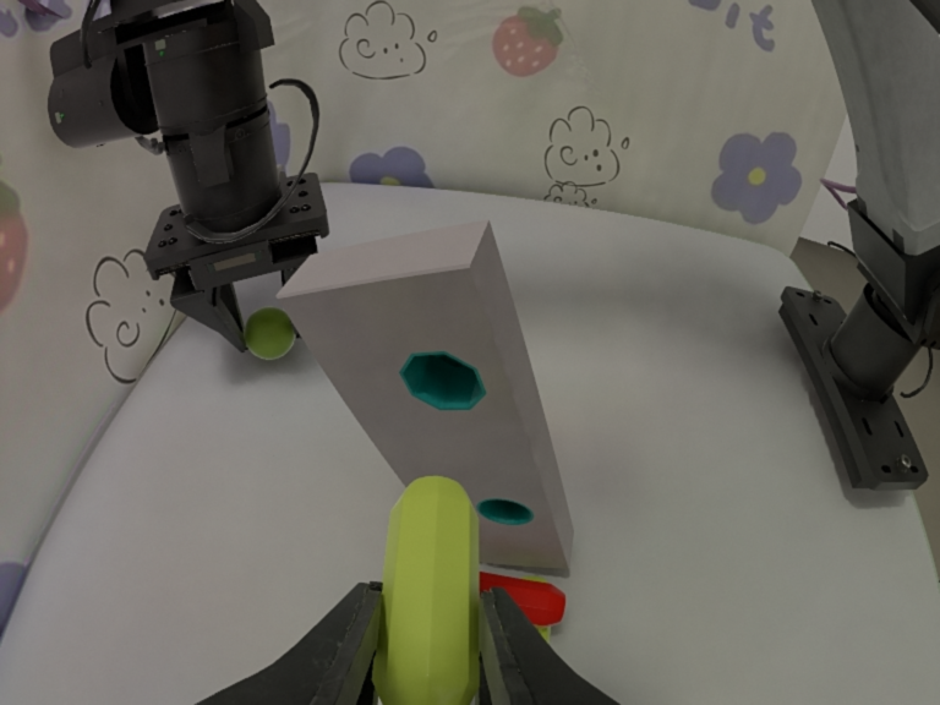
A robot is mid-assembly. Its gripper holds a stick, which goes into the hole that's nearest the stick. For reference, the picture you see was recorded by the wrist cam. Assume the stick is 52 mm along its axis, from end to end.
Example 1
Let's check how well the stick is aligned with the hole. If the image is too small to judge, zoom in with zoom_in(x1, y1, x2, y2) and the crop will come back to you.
zoom_in(230, 175, 760, 705)
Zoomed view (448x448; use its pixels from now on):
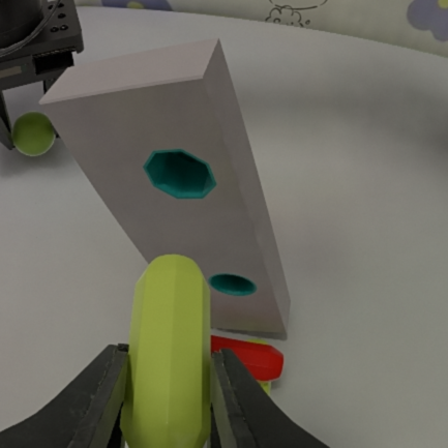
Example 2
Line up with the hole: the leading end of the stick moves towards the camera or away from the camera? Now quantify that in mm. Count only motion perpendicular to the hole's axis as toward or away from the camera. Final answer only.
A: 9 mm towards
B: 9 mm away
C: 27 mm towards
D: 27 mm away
A
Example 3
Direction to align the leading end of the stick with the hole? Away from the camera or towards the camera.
Towards
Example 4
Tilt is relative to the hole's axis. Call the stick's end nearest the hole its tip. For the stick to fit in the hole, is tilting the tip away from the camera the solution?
No
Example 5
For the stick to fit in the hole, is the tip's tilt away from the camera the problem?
Yes
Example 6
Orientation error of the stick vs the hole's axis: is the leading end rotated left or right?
Left
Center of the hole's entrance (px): (179, 175)
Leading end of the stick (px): (174, 266)
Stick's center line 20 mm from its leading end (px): (170, 332)
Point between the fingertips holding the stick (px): (169, 366)
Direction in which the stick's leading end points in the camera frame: [0.01, -0.64, 0.77]
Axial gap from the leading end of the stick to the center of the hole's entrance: 24 mm
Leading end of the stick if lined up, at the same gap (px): (155, 243)
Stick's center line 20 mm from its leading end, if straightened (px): (153, 332)
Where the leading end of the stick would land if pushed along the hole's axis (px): (194, 200)
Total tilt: 13°
